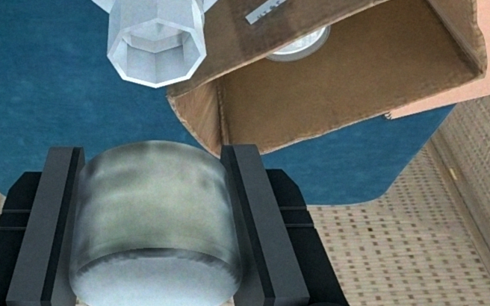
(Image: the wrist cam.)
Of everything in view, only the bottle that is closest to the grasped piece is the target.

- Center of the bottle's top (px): (156, 55)
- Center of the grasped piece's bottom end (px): (152, 187)
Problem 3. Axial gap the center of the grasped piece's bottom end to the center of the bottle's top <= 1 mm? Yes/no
No
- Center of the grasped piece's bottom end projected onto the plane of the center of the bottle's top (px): (149, 59)
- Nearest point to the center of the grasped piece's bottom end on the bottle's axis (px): (162, 183)
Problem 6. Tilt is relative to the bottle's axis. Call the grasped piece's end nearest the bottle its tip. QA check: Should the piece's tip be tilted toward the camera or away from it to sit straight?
The tip should be tilted 5° toward the camera.
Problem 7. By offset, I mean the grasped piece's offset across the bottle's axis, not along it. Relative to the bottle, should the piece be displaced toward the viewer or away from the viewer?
Toward the viewer
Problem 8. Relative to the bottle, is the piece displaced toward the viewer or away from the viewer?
Away from the viewer
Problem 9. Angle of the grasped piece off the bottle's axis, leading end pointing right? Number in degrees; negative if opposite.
0
